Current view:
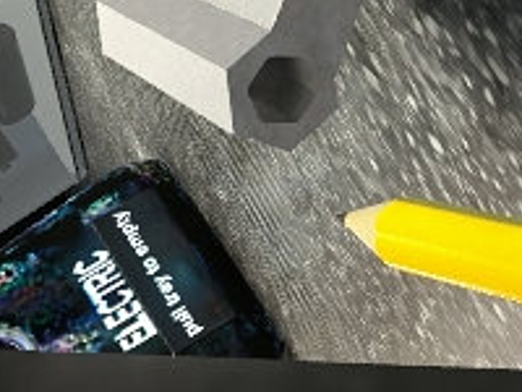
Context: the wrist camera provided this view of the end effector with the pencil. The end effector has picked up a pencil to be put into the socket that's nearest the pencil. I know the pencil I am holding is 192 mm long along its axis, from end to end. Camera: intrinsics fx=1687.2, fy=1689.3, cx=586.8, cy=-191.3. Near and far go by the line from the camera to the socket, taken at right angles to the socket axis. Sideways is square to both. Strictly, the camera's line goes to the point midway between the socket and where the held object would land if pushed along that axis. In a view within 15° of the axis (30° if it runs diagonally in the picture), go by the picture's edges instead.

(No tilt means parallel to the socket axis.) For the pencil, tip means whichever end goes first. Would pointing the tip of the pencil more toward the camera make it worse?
Yes

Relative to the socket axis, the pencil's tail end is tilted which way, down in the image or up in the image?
Up

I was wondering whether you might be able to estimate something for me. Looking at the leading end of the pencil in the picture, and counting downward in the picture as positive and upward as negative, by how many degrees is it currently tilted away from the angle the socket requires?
+9°

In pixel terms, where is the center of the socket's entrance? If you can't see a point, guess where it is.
(283, 89)

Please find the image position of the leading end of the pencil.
(337, 216)

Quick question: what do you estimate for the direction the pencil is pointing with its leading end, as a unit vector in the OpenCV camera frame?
[-0.61, 0.07, 0.79]

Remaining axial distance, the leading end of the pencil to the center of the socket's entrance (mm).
25.0 mm

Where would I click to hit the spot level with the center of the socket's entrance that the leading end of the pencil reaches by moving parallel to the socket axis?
(257, 164)
